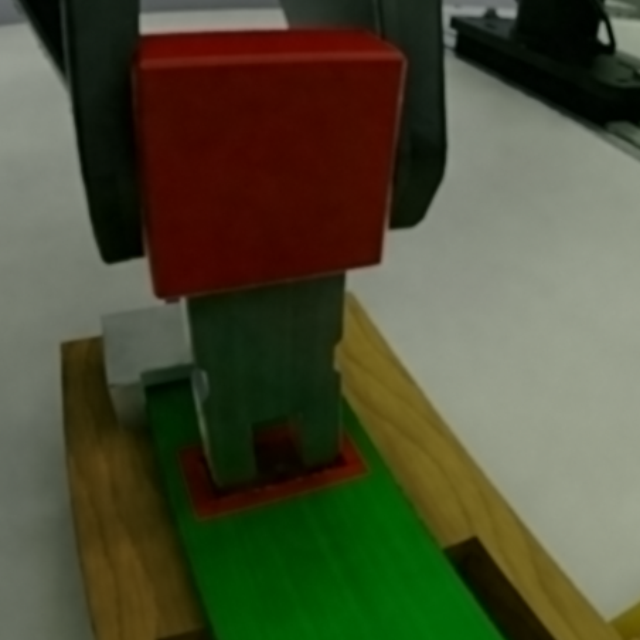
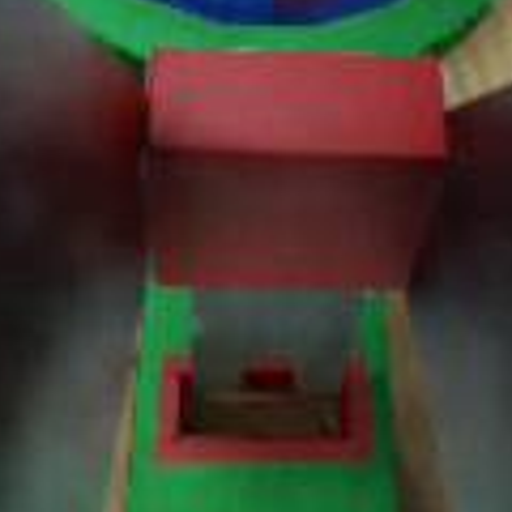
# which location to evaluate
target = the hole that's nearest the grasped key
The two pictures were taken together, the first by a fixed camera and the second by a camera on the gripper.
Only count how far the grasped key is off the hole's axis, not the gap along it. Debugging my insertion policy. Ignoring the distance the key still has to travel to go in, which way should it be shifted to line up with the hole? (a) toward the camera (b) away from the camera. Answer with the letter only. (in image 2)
a
